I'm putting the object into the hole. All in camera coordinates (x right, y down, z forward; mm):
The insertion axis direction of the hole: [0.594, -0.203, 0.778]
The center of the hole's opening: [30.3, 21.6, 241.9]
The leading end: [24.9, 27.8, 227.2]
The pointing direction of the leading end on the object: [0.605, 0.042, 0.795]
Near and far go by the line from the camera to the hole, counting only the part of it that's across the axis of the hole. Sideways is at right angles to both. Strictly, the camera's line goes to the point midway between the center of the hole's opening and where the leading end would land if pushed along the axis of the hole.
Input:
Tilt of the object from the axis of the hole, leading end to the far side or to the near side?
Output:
far side
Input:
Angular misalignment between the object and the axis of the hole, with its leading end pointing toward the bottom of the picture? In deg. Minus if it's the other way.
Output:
12
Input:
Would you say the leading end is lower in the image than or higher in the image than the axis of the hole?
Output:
lower
